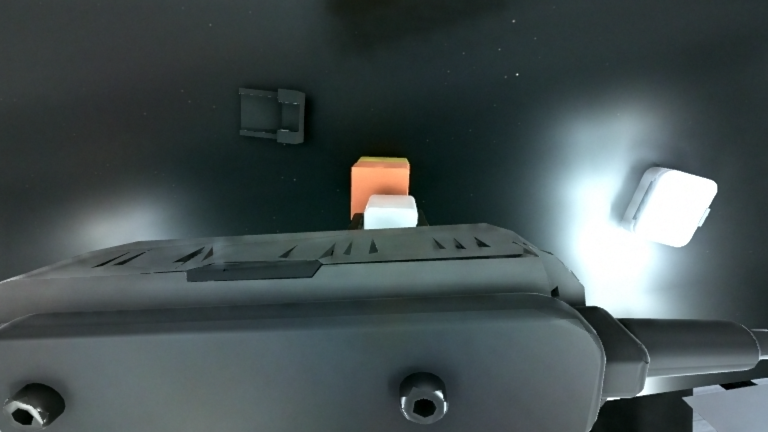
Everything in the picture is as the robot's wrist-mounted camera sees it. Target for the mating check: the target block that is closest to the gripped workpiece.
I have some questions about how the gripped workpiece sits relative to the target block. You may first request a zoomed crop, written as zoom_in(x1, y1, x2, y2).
zoom_in(320, 150, 480, 310)
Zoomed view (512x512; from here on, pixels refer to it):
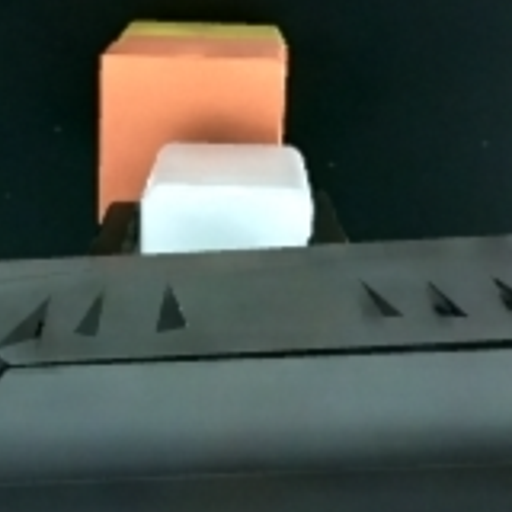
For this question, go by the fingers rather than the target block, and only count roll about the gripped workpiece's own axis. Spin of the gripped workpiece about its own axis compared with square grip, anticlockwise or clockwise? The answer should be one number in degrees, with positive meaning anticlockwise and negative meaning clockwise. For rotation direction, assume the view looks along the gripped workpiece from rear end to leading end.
-5
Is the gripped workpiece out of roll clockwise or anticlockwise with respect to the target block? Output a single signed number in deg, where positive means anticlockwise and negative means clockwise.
1
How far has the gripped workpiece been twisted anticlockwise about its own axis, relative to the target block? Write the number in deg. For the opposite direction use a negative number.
1
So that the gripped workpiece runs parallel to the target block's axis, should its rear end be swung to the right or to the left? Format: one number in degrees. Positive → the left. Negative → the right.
-1
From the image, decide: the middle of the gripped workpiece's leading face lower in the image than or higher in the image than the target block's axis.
Lower
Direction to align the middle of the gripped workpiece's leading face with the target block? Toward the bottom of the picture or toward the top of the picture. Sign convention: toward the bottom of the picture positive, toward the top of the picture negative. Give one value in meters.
-0.0140
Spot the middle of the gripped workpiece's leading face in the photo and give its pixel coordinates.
[228, 228]
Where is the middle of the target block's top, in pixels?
[190, 151]
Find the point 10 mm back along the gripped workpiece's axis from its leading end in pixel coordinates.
[227, 245]
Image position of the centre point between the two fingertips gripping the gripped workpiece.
[225, 238]
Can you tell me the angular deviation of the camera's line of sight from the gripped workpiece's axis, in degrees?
17°
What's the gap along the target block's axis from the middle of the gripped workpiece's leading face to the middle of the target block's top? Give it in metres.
Can't tell exactly when looking along the axis: roughly 0.0000 to 0.0180 m. A look from the side would settle it.
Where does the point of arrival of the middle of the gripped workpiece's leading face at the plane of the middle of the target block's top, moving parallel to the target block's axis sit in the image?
[228, 224]
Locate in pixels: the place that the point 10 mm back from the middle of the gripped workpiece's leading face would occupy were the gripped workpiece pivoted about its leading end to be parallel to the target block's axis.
[228, 245]
